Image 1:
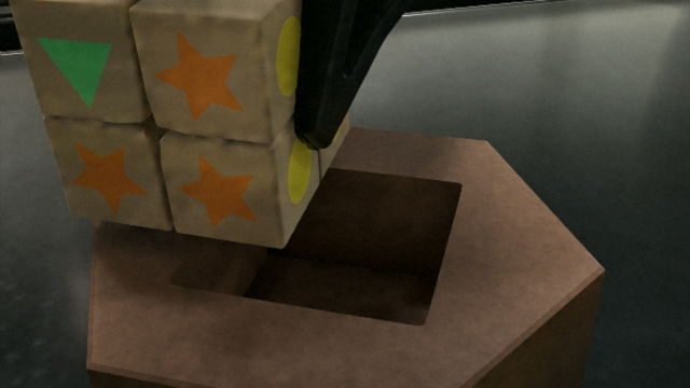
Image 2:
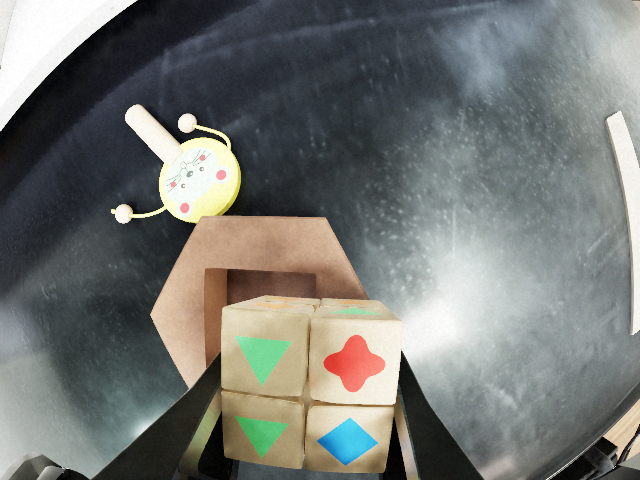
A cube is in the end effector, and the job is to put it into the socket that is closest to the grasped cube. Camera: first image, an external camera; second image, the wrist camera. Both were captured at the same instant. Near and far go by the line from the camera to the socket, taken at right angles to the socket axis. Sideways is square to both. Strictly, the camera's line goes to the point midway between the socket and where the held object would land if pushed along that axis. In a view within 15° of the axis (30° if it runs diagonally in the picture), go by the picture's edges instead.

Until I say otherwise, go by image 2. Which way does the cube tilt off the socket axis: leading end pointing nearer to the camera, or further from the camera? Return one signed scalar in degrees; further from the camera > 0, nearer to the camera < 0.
2

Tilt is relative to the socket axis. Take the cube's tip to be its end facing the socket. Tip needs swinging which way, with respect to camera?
Toward the camera.

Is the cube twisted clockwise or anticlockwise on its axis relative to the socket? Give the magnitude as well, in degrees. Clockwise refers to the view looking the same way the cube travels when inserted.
clockwise, 1°

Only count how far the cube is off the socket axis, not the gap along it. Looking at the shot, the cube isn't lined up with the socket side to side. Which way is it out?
Right

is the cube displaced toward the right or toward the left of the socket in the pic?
toward the right
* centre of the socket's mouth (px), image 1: [328, 228]
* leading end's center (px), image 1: [221, 173]
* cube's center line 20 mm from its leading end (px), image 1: [209, 97]
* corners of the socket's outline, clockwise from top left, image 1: [259, 158], [463, 183], [424, 327], [165, 284]
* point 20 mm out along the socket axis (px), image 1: [325, 149]
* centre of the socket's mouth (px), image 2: [256, 328]
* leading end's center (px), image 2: [318, 354]
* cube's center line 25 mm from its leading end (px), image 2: [313, 373]
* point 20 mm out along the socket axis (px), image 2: [243, 340]
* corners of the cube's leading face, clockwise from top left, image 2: [264, 293], [380, 300], [370, 407], [261, 399]
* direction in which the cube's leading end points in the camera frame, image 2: [0.06, 0.09, 0.99]
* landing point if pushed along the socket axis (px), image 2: [319, 350]
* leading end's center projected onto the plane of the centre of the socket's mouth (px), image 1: [223, 194]
